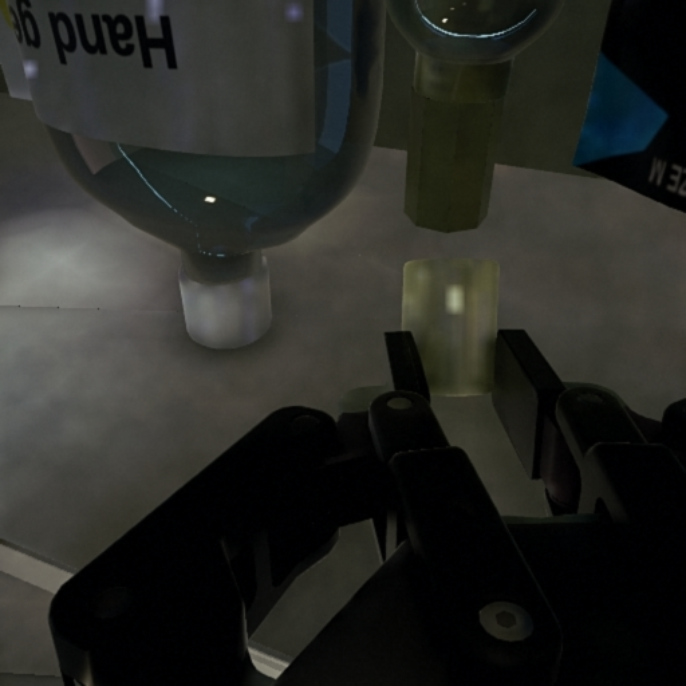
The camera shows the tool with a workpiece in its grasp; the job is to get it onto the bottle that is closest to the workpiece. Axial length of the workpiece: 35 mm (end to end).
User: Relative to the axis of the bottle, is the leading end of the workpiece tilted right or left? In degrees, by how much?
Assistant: 5.3° left

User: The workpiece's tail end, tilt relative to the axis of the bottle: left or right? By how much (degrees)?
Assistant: 5.3° right

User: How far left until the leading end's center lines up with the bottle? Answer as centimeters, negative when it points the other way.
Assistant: 0.27

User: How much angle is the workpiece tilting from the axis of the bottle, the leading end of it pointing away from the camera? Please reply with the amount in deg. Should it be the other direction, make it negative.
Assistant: 34.4

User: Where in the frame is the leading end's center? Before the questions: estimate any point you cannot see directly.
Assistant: (451, 261)

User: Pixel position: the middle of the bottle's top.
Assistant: (445, 213)

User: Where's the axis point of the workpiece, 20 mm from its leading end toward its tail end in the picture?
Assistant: (450, 336)

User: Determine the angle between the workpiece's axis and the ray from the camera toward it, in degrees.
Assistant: 85.6

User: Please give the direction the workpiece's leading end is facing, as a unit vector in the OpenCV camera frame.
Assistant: [0.01, -1.00, -0.05]

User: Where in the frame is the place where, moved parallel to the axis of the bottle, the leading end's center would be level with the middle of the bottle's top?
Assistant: (456, 214)

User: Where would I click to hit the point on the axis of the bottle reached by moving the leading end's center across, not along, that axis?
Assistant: (440, 260)
